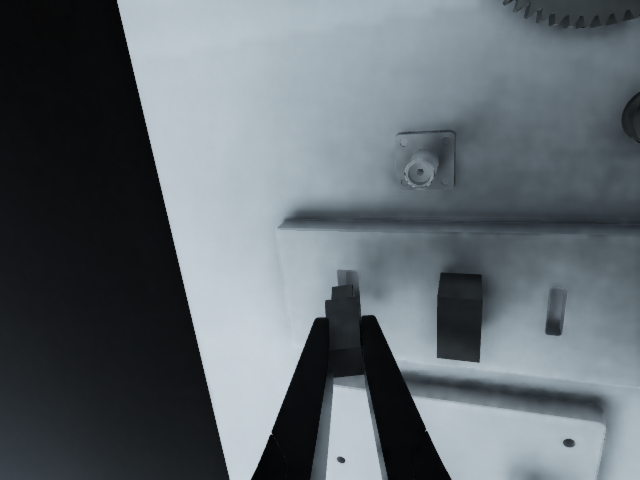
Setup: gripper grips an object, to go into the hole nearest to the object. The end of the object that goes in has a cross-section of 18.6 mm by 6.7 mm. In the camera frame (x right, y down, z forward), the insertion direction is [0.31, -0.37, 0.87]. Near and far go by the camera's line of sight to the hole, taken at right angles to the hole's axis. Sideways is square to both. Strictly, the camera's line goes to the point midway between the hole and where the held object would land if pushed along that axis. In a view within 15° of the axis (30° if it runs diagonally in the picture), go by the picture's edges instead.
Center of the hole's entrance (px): (349, 295)
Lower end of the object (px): (346, 309)
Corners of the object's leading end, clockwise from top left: (331, 286), (352, 284), (361, 330), (341, 333)
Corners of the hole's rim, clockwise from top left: (336, 269), (358, 270), (361, 320), (341, 318)
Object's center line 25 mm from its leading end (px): (347, 361)
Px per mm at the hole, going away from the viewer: 2.4
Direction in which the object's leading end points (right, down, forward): [0.05, -0.43, 0.90]
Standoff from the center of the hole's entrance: 10 mm
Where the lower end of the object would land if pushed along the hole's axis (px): (353, 295)
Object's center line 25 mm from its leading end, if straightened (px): (324, 355)
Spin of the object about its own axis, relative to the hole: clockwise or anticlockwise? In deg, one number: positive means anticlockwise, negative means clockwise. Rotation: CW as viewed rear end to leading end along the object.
5
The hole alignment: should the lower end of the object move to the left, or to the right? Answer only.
Left
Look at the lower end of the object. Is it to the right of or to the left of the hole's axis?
Right
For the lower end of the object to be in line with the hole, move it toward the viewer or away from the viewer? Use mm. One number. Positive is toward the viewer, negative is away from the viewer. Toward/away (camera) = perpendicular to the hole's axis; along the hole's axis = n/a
-1
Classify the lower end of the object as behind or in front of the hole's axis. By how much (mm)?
In front, 1 mm
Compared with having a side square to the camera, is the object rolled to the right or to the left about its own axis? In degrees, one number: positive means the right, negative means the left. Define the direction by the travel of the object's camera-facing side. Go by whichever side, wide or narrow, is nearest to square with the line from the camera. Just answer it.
-9
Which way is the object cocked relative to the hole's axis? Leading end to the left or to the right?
Left
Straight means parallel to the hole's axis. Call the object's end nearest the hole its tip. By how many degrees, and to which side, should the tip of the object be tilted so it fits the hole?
15° to the right
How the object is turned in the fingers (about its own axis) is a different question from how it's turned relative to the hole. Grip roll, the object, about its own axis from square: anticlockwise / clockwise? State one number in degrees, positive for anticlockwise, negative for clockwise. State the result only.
6
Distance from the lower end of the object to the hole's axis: 2 mm
